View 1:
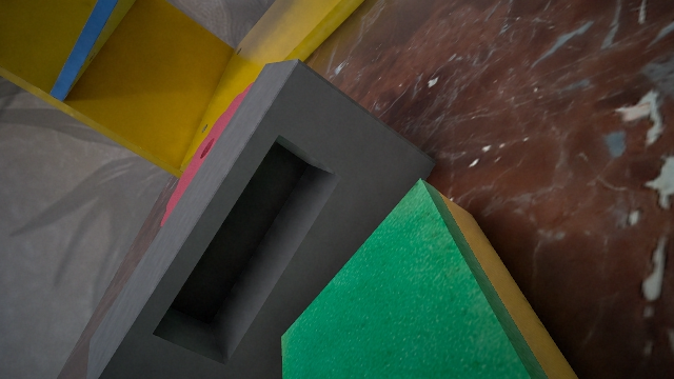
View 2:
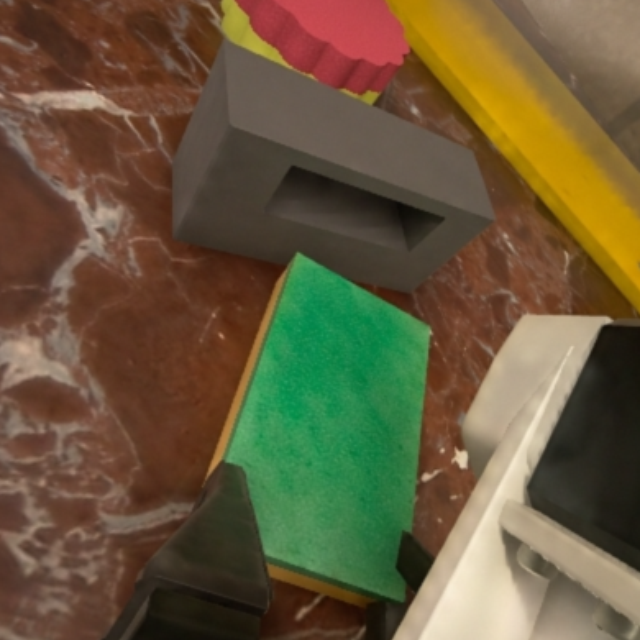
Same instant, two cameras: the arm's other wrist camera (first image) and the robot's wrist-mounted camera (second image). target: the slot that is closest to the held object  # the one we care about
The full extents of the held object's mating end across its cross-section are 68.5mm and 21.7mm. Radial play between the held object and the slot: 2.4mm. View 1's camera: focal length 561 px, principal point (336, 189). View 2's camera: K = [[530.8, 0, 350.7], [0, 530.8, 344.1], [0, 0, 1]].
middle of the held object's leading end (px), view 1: (373, 276)
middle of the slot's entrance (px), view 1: (251, 252)
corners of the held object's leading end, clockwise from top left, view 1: (419, 177), (471, 213), (333, 361), (281, 336)
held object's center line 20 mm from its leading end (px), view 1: (386, 319)
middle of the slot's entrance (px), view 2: (358, 215)
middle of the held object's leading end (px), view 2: (354, 303)
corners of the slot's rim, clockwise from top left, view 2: (291, 164), (446, 217), (408, 253), (260, 212)
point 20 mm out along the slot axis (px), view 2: (366, 255)
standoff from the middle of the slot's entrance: 21.2 mm
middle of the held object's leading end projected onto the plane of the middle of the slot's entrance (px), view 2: (347, 264)
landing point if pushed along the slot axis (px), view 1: (347, 257)
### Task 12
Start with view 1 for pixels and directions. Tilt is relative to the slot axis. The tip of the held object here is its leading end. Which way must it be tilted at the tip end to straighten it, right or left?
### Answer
left
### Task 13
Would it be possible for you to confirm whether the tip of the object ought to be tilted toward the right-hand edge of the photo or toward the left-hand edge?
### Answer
It ought to be tilted toward the left-hand edge.
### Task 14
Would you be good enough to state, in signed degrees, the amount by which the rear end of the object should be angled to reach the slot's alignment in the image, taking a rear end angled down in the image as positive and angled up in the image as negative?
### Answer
-17°
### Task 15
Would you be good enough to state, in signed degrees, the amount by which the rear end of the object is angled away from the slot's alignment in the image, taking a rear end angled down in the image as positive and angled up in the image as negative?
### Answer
+17°
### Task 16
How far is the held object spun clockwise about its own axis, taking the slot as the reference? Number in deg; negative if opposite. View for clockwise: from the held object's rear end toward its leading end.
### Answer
-1
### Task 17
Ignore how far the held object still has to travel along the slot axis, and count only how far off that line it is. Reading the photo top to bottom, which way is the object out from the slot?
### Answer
Toward the bottom
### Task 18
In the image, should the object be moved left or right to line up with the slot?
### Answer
Left
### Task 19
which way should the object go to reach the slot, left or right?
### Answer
left
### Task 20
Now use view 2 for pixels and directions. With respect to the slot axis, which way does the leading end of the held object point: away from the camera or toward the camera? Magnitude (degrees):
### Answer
15° away
